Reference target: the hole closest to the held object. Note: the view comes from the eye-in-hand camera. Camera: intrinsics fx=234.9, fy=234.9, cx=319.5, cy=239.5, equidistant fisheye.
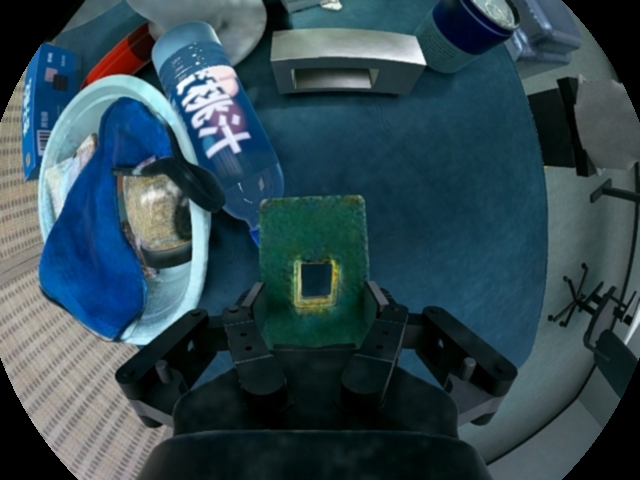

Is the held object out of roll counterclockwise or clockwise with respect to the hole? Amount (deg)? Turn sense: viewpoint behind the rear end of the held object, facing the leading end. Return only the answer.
0 degrees
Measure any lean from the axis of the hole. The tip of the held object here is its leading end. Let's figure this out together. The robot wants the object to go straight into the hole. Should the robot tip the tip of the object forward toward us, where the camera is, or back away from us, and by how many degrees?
Forward toward us, 4 degrees.
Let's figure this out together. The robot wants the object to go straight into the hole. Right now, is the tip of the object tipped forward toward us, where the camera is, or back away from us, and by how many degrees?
Back away from us, 4 degrees.
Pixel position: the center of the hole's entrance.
(334, 77)
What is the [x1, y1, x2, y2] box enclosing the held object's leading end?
[261, 193, 362, 206]
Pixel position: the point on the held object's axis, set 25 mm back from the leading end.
(313, 235)
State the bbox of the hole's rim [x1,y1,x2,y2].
[290, 69, 379, 89]
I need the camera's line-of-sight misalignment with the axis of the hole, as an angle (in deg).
50
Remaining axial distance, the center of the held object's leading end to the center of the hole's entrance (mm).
107.4 mm
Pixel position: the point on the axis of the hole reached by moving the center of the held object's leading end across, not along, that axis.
(344, 199)
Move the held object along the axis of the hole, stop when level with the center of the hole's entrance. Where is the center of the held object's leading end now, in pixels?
(307, 78)
